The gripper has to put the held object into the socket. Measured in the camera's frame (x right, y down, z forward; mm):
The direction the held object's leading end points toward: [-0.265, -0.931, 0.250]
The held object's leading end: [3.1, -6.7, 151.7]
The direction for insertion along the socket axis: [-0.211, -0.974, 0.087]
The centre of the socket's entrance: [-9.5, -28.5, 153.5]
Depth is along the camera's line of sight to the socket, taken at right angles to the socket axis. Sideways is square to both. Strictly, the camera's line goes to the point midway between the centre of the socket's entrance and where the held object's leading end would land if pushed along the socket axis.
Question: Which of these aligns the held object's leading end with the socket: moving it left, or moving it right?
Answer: Left
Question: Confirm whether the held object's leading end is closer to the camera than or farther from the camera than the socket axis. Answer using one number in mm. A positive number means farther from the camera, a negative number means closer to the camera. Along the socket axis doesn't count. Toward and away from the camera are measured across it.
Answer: 0
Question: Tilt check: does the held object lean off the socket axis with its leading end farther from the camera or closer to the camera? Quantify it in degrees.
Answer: Farther, 9°
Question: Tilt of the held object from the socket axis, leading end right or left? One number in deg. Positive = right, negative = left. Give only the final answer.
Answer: -4
